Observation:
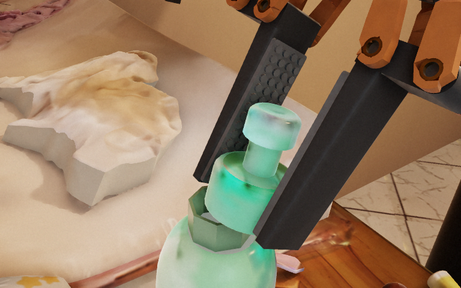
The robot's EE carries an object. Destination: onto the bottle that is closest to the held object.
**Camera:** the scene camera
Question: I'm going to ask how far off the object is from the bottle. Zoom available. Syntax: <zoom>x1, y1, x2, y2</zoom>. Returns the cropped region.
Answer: <zoom>110, 50, 330, 270</zoom>
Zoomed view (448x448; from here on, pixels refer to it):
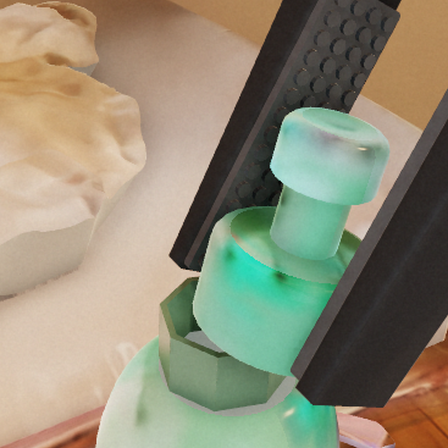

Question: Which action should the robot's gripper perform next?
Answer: Tilt the object's top 10° to the left and 8° nearer to the camera, pivoting on its leading end. Shift the object 10.1 mm to the left and 9.7 mm further from the camera. Then push it straight on.
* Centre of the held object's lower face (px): [277, 324]
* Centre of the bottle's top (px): [227, 312]
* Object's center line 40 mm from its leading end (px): [336, 135]
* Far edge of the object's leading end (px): [276, 281]
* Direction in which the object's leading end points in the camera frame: [-0.25, 0.89, 0.39]
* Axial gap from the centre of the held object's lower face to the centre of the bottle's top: 5.9 mm
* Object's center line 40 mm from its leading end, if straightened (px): [296, 140]
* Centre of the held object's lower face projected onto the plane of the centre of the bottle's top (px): [274, 347]
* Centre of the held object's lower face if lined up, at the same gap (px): [228, 289]
